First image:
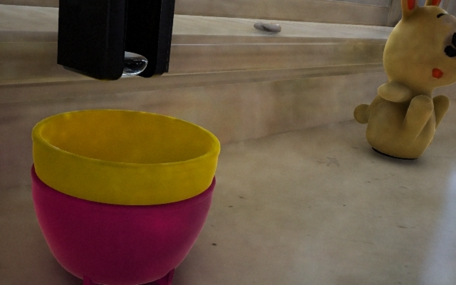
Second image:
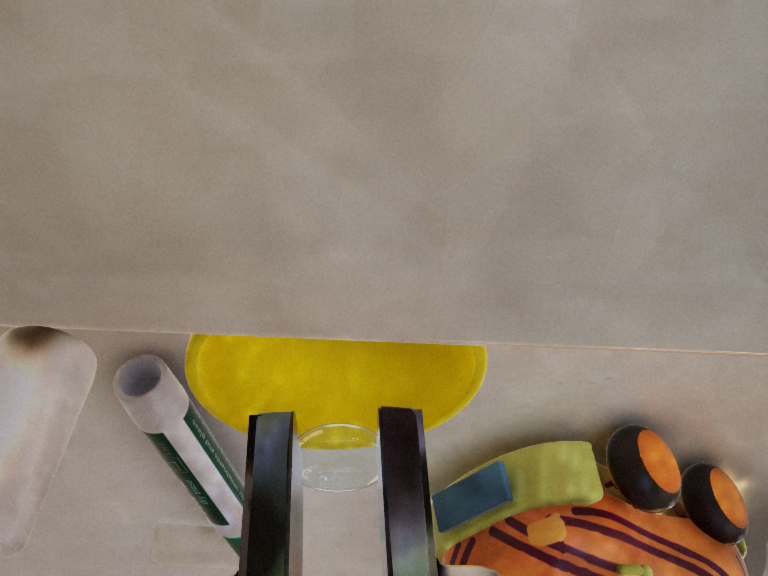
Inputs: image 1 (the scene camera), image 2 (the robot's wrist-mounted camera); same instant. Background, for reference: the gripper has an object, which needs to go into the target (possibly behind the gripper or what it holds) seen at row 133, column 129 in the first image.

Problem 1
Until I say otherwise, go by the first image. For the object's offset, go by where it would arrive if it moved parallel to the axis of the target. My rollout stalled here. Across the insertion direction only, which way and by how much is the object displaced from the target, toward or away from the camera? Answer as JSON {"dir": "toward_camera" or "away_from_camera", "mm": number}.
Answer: {"dir": "away_from_camera", "mm": 5.5}
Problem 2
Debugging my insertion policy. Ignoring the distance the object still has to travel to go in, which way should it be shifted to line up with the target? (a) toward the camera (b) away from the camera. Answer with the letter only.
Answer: a
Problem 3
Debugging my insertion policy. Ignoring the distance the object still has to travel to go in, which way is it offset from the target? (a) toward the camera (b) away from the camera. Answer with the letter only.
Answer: b
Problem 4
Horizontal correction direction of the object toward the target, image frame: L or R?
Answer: R
